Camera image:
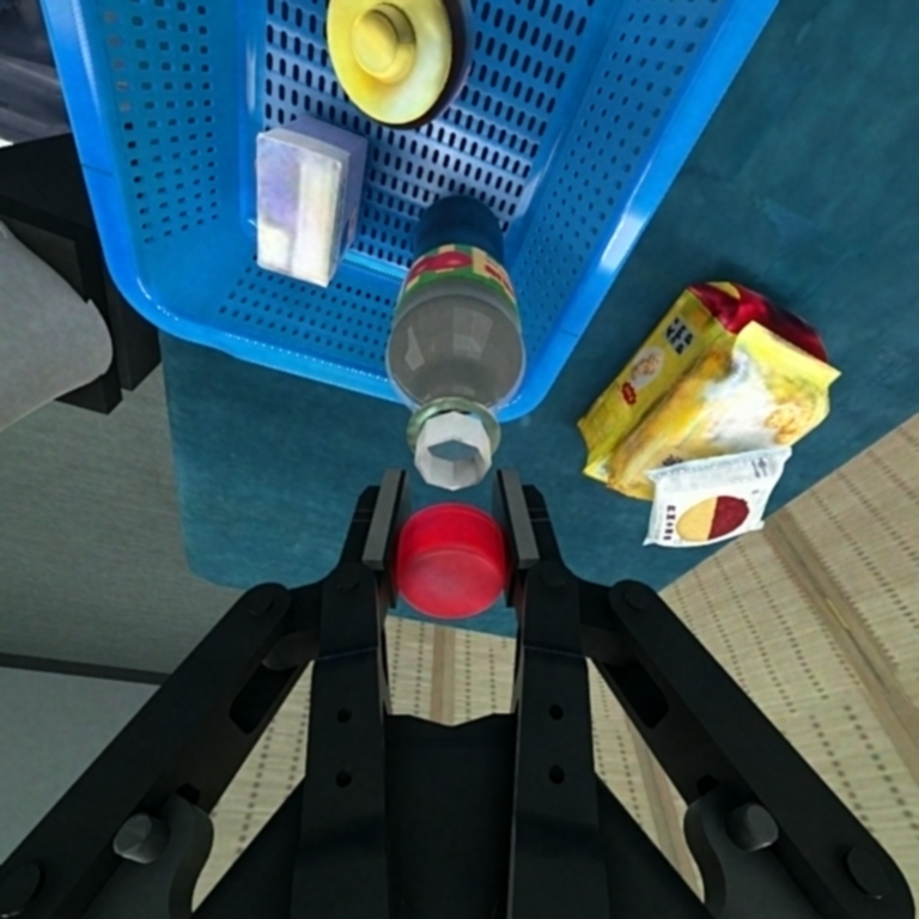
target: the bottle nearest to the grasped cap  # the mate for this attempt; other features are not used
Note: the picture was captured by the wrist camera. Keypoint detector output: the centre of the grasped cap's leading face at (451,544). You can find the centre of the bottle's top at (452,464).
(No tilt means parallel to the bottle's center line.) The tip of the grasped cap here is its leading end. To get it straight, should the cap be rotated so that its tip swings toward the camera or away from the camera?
Toward the camera

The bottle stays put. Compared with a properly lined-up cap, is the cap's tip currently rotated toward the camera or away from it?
The tip is rotated 13° away from the camera.

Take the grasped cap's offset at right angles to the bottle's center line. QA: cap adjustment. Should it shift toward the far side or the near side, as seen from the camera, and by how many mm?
Near side, 7.1 mm

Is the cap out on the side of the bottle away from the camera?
Yes

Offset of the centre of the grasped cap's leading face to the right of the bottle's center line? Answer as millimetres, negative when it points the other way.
0.1

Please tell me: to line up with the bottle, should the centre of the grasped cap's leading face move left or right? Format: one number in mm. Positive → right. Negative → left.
-0.1

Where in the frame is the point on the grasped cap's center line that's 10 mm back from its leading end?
(451,569)

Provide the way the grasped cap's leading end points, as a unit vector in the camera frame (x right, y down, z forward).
[-0.01, -0.52, 0.85]

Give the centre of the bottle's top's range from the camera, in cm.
13.9 cm

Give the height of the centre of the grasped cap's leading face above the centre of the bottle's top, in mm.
26.6

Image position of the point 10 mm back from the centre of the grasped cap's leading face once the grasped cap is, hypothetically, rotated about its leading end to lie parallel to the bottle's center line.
(450,574)

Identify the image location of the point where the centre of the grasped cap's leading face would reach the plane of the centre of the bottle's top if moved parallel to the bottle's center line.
(453,479)
